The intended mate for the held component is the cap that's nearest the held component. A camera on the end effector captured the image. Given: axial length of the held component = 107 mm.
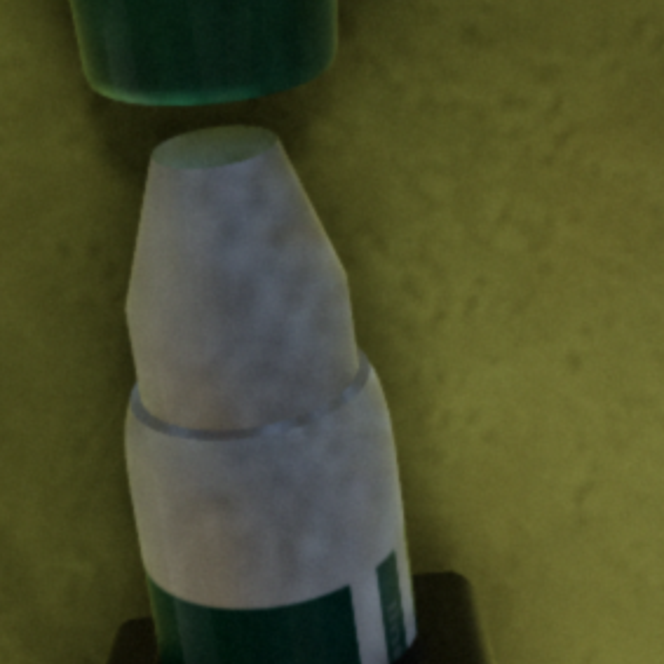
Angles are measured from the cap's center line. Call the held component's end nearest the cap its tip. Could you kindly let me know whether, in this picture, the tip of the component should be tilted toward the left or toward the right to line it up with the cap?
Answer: The tip should be tilted toward the right.

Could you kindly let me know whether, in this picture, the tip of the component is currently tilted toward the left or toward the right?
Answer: The tip is tilted toward the left.

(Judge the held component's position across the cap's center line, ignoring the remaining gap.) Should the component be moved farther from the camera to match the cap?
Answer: Yes

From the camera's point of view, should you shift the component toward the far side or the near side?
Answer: The far side

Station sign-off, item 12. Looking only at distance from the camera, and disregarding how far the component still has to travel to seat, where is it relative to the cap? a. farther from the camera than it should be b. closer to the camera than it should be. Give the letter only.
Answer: b
